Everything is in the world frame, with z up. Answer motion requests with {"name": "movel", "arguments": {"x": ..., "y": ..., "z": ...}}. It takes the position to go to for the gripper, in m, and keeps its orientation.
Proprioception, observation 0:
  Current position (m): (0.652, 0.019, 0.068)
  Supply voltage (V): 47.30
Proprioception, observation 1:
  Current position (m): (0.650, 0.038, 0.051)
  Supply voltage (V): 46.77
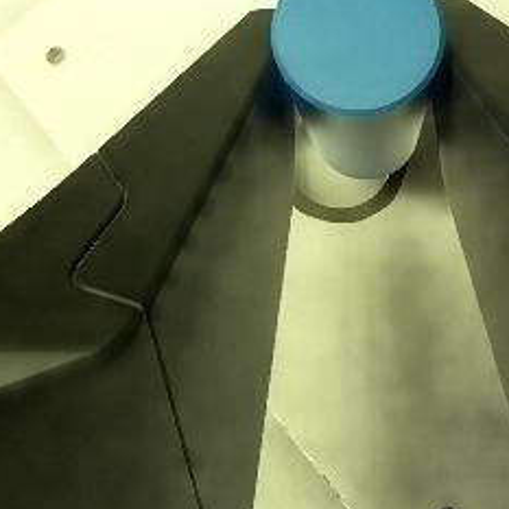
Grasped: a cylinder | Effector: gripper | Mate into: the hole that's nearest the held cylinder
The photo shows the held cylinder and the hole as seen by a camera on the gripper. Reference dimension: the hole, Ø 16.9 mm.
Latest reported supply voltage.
46.77 V

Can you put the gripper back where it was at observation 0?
{"name": "movel", "arguments": {"x": 0.652, "y": 0.019, "z": 0.068}}

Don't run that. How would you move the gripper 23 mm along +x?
{"name": "movel", "arguments": {"x": 0.673, "y": 0.038, "z": 0.051}}
